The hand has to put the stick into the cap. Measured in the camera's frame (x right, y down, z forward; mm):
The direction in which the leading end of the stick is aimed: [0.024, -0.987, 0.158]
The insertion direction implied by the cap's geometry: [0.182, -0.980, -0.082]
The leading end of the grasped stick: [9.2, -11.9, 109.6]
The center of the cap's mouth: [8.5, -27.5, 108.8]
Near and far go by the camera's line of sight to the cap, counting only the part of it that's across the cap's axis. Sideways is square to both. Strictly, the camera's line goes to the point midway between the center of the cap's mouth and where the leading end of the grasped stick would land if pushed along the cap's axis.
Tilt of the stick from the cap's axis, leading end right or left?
left
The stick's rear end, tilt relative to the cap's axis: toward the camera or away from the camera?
toward
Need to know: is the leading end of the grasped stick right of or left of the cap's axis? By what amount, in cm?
right, 0.4 cm
